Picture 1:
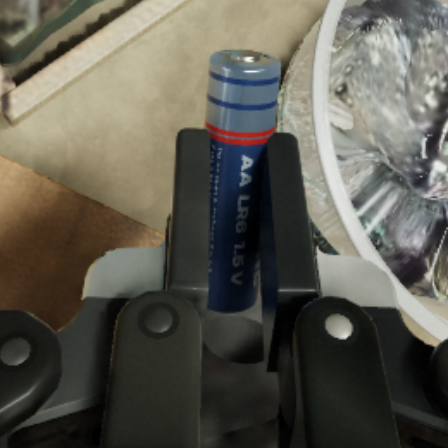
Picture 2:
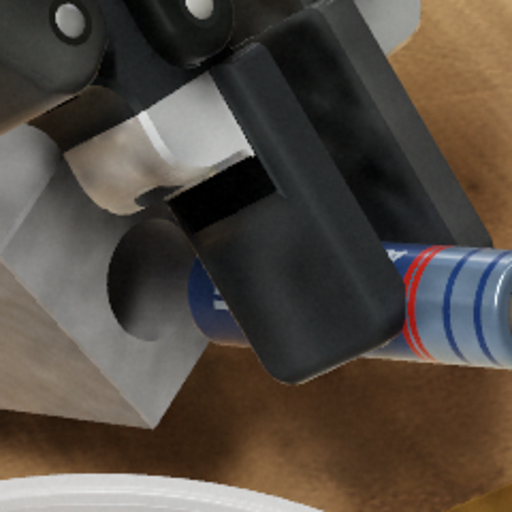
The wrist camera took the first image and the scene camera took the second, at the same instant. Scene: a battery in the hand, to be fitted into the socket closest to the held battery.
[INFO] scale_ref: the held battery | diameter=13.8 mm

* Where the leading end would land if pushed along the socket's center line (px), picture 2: (180, 283)
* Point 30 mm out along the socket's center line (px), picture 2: (324, 297)
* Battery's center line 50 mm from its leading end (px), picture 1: (245, 54)
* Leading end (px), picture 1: (225, 294)
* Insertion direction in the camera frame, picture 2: [-0.71, -0.08, 0.70]
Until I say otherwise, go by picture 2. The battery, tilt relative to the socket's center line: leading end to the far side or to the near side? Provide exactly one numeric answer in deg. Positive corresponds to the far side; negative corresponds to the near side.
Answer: -3.4
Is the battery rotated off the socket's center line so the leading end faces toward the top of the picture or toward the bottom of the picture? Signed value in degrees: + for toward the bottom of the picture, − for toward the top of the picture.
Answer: 1.3
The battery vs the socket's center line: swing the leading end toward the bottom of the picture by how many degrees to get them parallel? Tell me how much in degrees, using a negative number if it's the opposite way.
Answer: -1.3
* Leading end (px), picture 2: (223, 288)
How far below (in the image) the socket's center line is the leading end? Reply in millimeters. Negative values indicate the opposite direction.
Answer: 0.1
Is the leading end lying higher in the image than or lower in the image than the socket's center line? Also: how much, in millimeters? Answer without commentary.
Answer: Lower, 0.1 mm
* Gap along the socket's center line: 7.8 mm
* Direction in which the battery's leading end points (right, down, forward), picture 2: [-0.75, -0.06, 0.66]
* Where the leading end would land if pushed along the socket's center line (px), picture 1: (219, 329)
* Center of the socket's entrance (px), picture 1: (239, 338)
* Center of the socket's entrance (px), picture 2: (153, 280)
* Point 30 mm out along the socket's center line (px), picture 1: (261, 199)
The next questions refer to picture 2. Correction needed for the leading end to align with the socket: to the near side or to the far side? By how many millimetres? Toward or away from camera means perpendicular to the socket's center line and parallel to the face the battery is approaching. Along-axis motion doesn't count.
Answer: Near side, 4.6 mm
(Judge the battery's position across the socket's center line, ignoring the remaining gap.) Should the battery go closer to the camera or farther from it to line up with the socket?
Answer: Closer
